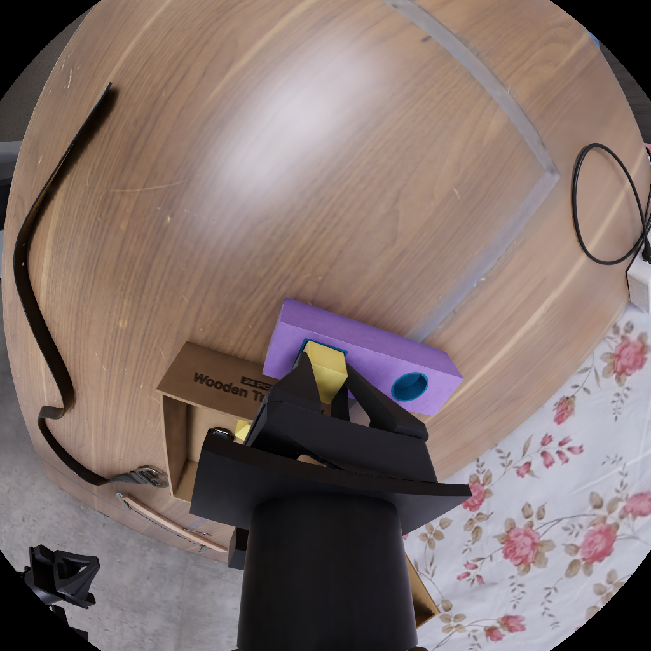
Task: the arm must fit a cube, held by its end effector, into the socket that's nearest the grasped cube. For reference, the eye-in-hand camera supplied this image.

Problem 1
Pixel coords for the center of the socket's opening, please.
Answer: (318, 362)

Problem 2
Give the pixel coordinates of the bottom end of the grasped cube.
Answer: (318, 360)

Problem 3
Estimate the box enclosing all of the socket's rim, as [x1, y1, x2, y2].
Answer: [293, 340, 345, 381]

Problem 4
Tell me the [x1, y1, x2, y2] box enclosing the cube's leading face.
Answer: [293, 339, 343, 380]

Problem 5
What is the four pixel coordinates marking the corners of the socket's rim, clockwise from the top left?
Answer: (306, 340), (345, 352), (329, 381), (293, 371)

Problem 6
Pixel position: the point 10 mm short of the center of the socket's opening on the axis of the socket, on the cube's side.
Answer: (318, 371)

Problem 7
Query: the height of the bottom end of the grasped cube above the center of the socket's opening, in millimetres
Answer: 3.6

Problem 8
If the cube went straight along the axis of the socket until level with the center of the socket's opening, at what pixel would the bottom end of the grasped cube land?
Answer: (318, 357)

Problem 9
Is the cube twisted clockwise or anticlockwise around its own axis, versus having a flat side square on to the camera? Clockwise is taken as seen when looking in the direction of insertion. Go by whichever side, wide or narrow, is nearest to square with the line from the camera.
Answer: Clockwise

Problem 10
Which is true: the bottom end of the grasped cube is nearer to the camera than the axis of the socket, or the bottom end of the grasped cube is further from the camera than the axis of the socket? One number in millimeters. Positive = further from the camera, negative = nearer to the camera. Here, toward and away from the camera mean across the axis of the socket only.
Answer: -4.0

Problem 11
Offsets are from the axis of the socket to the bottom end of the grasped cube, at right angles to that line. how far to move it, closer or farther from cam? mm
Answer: farther, 4.0 mm

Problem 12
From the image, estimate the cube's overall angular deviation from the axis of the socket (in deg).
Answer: 1
